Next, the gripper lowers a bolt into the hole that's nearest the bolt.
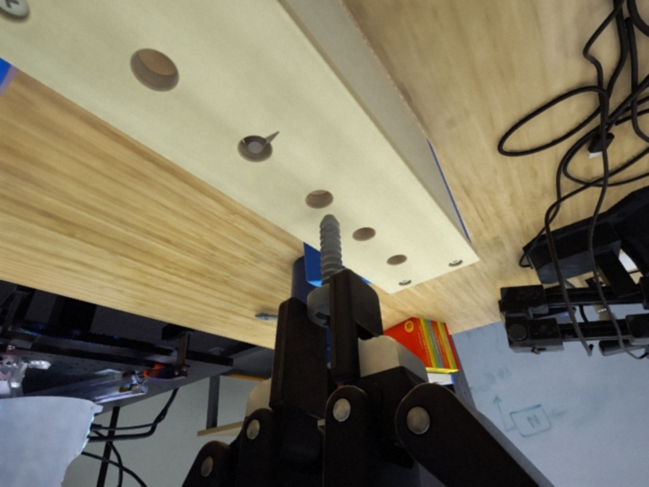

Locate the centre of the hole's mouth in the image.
x=319, y=199
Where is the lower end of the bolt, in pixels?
x=329, y=218
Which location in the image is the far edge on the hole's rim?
x=320, y=207
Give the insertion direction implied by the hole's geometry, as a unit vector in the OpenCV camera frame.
[-0.10, -0.83, 0.55]
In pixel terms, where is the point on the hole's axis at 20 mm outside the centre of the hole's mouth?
x=323, y=234
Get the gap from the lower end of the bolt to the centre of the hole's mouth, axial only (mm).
9 mm
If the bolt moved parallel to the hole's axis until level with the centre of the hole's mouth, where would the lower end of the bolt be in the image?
x=327, y=202
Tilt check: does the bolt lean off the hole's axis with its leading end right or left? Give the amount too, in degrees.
right, 4.0°
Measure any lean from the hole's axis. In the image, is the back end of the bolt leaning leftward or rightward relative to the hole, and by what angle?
Leftward, 4.0°
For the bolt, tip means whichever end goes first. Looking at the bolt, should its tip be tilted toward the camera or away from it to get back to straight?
toward
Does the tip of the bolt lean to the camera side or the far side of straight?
It leans to the far side, by 6.6°.
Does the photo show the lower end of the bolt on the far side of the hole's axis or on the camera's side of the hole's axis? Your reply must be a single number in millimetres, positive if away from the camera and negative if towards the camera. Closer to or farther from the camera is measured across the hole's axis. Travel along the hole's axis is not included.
3
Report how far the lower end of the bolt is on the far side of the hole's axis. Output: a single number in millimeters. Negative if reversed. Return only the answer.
3
